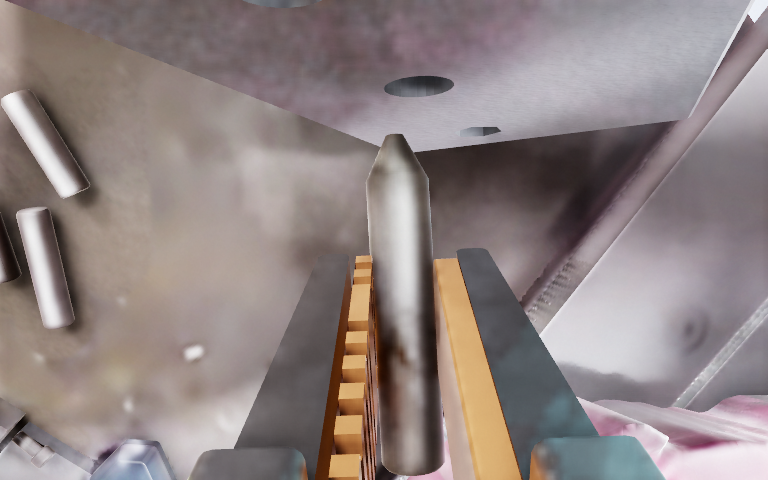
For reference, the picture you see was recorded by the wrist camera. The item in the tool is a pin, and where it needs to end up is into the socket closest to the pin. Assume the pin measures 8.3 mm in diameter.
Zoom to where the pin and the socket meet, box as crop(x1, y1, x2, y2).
crop(170, 0, 570, 400)
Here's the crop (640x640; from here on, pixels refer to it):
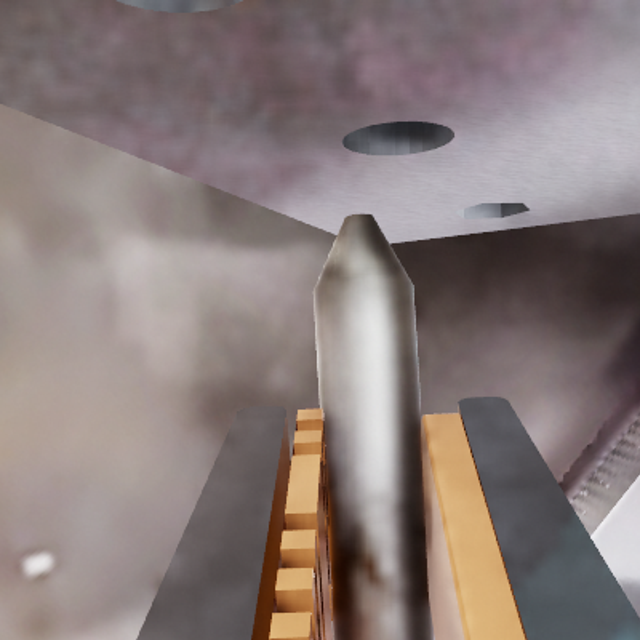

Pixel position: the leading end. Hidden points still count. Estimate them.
[359, 217]

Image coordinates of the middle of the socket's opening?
[398, 139]

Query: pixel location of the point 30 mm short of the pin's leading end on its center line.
[380, 576]

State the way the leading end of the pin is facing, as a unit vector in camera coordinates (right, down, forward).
[-0.06, -1.00, 0.03]

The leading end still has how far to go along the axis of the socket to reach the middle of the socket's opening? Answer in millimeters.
5.7 mm

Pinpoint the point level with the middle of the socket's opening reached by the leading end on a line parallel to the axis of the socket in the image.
[355, 150]

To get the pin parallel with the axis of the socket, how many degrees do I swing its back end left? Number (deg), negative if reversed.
1

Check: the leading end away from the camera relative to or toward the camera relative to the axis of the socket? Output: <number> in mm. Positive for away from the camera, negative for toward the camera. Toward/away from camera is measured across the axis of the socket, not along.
2.2

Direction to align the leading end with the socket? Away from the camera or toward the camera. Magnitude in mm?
Toward, 2.2 mm

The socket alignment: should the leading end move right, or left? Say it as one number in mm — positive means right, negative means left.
3.5

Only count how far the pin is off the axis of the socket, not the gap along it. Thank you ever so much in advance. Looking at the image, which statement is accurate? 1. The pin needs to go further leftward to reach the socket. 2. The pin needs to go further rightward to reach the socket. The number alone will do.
2

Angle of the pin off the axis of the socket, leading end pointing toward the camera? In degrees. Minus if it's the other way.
-1
